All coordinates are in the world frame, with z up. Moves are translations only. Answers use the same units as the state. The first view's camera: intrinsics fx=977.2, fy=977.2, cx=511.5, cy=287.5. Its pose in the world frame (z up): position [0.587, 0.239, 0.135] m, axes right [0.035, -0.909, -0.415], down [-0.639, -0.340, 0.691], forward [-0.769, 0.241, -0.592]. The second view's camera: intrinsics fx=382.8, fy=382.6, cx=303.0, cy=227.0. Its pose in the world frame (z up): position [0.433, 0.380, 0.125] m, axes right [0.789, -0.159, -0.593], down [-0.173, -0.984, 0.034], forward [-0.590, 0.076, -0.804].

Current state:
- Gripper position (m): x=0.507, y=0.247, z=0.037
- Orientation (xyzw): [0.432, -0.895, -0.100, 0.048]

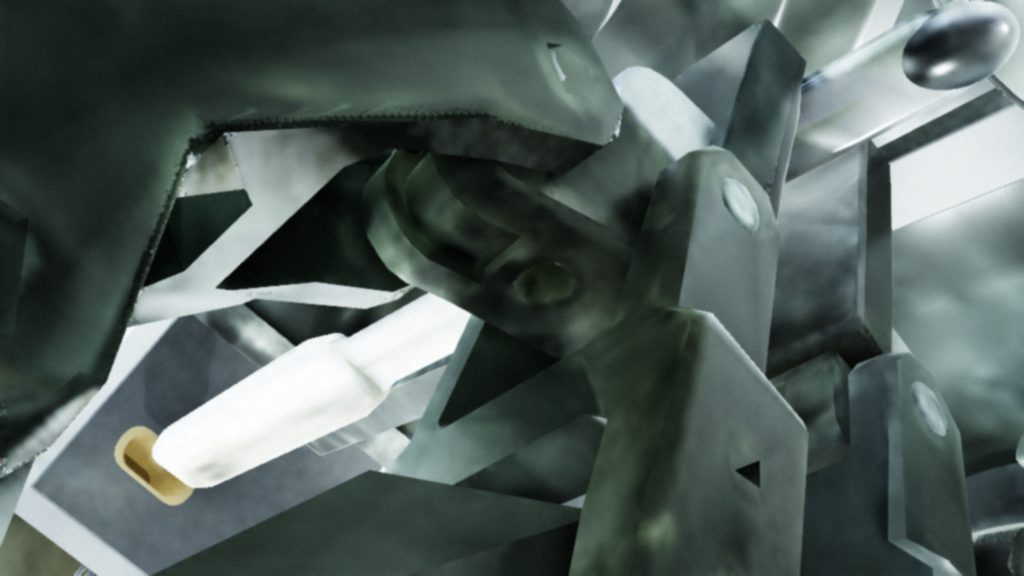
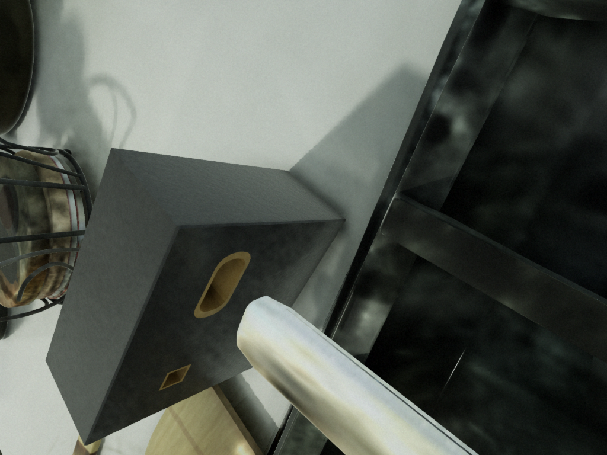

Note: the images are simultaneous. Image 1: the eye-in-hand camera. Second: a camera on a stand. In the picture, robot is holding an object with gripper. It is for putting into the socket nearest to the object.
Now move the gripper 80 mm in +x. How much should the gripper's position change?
x=0.080, y=0.000, z=0.000
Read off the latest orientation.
[0.432, -0.895, -0.100, 0.048]
